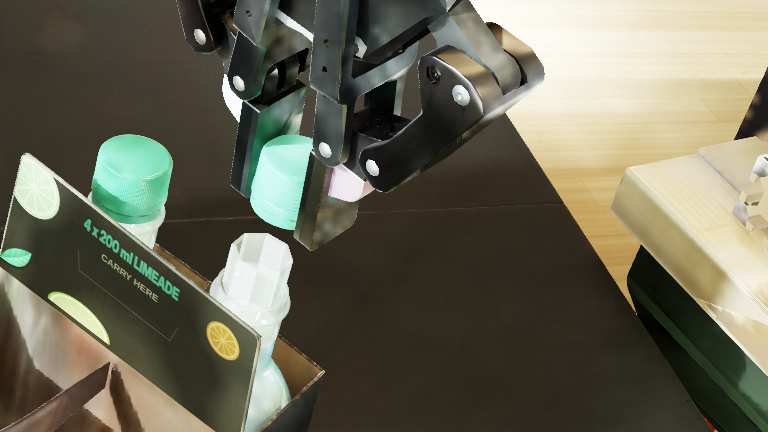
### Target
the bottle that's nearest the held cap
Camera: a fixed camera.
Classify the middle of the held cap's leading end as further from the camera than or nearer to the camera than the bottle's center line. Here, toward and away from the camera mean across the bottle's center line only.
Further
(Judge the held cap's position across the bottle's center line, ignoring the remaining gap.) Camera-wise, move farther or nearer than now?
Nearer
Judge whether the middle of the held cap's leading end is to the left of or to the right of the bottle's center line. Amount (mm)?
Right, 4 mm
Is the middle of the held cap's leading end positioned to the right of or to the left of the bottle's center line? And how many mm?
Right, 4 mm
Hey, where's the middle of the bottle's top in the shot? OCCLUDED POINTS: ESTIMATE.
(262, 252)
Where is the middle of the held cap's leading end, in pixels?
(288, 205)
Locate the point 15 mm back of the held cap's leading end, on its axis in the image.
(297, 168)
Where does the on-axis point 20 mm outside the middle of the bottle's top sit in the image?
(275, 204)
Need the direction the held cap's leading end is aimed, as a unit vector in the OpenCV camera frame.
[-0.23, 0.77, 0.59]
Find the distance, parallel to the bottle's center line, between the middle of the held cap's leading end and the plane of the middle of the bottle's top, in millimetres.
16 mm
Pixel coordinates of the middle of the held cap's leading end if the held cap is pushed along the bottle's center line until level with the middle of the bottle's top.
(278, 242)
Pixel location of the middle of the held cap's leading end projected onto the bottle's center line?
(272, 215)
